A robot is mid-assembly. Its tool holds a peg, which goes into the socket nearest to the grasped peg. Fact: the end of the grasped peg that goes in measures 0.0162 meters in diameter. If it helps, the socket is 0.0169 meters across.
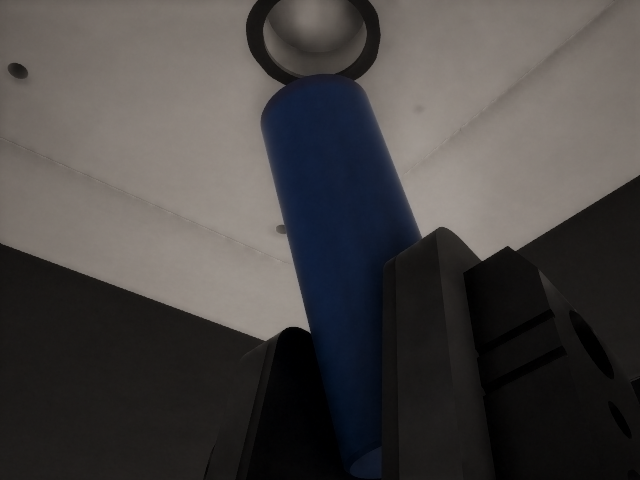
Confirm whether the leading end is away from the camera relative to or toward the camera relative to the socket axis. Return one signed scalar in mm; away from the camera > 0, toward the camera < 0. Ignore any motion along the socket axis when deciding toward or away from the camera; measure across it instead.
-0.2

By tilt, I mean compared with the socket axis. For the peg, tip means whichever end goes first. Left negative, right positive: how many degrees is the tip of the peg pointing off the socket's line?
-13.9°

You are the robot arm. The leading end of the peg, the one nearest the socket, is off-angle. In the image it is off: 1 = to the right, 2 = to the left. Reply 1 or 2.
2

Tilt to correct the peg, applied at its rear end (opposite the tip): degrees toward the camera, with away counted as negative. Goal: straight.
3.4°
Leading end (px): [314, 115]
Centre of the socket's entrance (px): [314, 37]
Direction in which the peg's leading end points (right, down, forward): [-0.22, -0.80, 0.55]
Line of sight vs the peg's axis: 45.7°
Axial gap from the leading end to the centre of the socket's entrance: 19.6 mm
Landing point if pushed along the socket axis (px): [318, 36]
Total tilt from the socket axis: 14.3°
